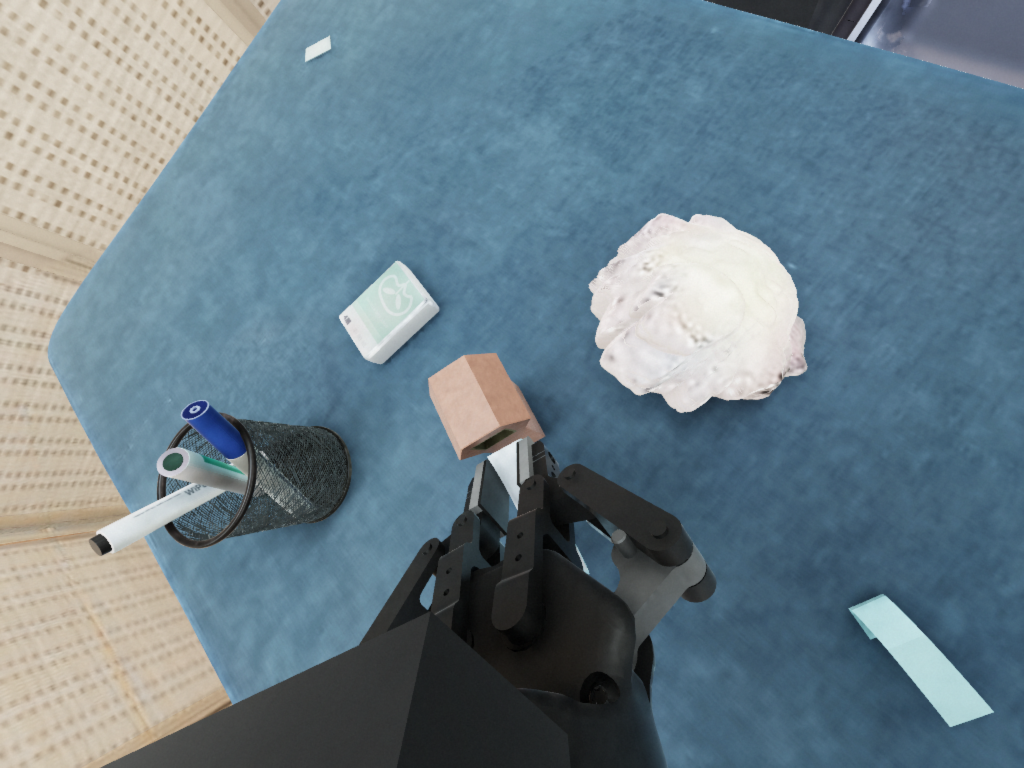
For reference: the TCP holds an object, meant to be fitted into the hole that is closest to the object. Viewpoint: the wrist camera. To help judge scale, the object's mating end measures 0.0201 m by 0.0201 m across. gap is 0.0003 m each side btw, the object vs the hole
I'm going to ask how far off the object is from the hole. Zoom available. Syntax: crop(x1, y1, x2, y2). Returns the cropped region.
crop(460, 390, 570, 500)
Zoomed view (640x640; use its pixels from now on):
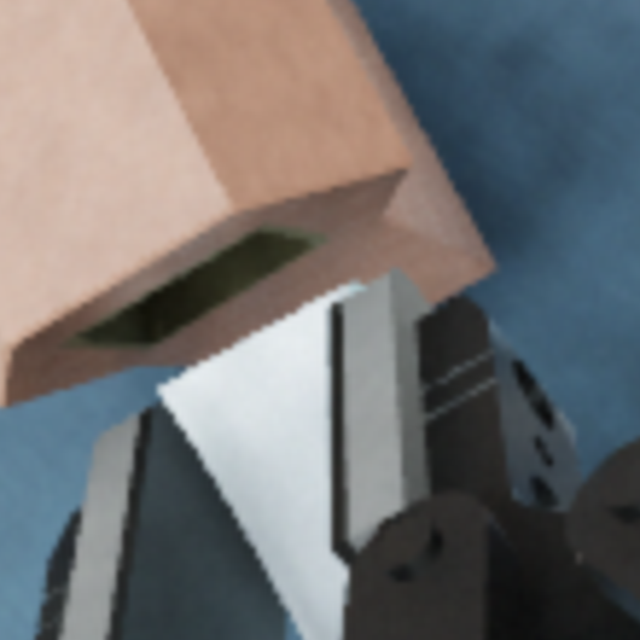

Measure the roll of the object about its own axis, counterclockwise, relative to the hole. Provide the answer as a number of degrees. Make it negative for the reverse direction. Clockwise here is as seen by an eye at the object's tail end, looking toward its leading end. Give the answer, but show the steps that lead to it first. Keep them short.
Across its leading end, its midline runs from [178, 375] to [359, 278]
Matched to the hole, that would run from [182, 375] to [356, 277]
So it's rolled about 7° clockwise
Final answer: -7

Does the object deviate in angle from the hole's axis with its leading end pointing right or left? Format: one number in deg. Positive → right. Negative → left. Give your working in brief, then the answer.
Leading end at [268, 327]
10 mm back along its center line: [315, 422]
If it were straight, that would be at [316, 422]
The difference has a component of 1.5 px left
At about 10.74 px/mm, that's 1.5 / 10.74 = 0.1 mm
Its tail end leans asin(0.1 / 10) = 1° that way, so its leading end points right
Final answer: 1

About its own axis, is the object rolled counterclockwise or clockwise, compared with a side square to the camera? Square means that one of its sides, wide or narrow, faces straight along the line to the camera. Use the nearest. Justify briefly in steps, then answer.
Across its leading end, its midline runs from [178, 375] to [359, 278]
Square to the camera, that would run from [175, 374] to [361, 280]
So it's rolled about 10° counterclockwise
Final answer: counterclockwise

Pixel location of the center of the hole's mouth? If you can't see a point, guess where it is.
[202, 290]

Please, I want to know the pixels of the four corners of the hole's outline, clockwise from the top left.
[71, 340], [256, 229], [324, 243], [153, 344]

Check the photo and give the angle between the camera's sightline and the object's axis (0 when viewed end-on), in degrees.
81

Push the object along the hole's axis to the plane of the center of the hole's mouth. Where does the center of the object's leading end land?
[238, 267]

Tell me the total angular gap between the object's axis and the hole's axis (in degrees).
1
